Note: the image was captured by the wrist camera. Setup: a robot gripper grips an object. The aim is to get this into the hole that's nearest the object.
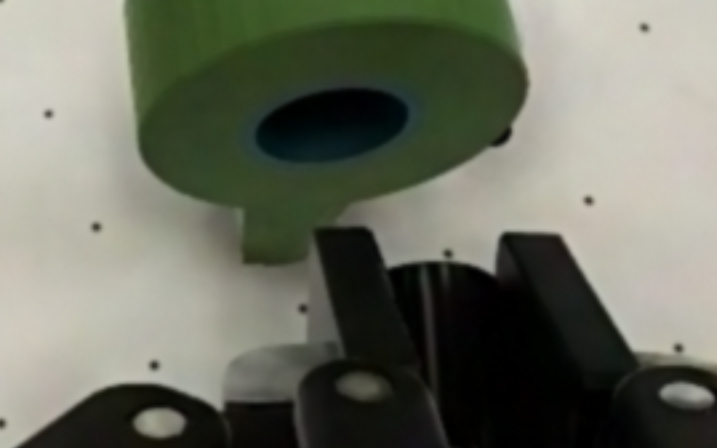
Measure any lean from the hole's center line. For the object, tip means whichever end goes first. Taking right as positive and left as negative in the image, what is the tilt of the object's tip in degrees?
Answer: 7°
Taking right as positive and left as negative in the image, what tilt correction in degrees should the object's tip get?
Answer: -7°
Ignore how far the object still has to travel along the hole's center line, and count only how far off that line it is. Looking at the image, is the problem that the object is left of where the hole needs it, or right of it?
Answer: It's right of it.
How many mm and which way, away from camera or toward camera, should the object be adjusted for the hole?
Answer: 2.2 mm away from the camera.
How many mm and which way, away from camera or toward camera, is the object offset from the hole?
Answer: 2.2 mm toward the camera.
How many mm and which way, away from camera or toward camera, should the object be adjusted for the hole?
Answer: 2.2 mm away from the camera.
